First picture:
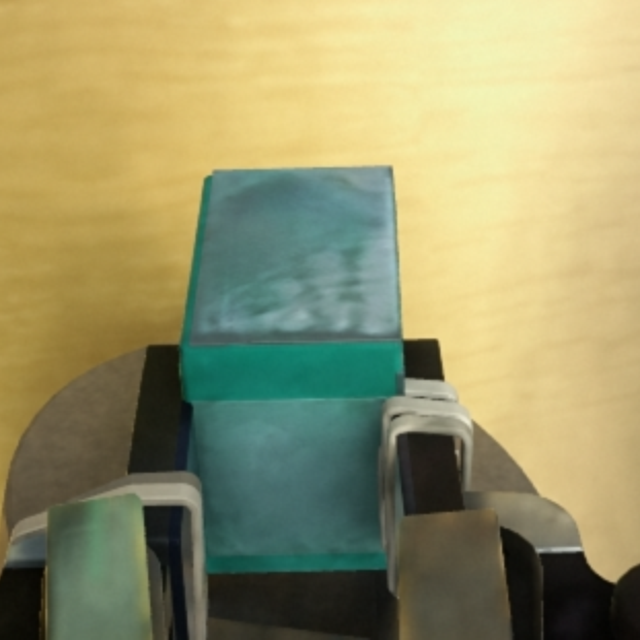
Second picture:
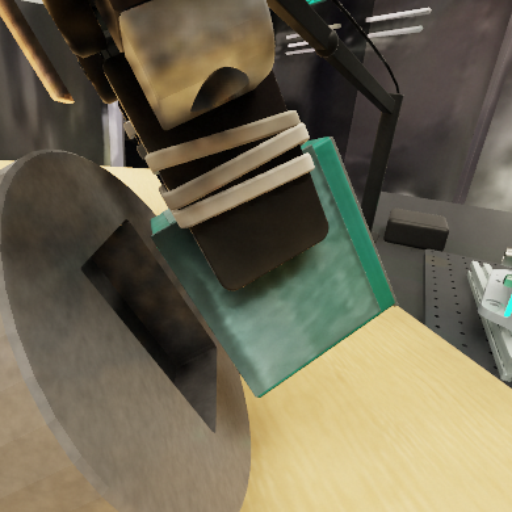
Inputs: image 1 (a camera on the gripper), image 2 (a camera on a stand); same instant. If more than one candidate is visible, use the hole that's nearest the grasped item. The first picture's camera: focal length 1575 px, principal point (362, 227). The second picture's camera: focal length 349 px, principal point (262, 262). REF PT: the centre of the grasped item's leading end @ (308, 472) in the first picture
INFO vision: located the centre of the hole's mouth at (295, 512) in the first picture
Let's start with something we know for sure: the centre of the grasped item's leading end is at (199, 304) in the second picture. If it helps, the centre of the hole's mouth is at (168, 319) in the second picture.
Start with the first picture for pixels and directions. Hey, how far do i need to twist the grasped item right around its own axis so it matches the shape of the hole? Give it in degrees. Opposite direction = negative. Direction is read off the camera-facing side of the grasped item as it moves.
2.4
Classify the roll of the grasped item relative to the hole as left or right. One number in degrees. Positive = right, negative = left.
-2.4
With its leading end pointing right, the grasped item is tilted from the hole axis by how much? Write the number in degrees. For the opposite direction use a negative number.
15.0
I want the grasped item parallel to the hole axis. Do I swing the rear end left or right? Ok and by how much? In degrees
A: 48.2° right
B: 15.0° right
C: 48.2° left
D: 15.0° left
B
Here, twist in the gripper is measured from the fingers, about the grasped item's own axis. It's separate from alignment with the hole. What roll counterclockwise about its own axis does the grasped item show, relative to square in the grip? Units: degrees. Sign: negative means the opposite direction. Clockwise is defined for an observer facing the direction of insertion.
-1.4
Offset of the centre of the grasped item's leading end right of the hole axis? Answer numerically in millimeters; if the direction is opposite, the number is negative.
0.1
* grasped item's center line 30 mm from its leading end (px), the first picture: (297, 295)
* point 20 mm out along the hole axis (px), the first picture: (326, 405)
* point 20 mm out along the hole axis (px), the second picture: (248, 278)
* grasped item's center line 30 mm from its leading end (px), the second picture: (311, 234)
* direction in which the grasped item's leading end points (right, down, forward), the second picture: [-0.84, 0.52, -0.17]
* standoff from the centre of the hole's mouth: 7.7 mm
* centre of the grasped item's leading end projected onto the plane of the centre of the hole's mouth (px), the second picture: (168, 320)
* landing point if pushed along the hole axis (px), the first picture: (296, 512)
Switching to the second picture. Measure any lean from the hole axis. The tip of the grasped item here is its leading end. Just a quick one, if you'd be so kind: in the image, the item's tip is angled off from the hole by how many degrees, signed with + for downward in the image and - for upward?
+5.5°
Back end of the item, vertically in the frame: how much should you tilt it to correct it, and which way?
5.5°, down
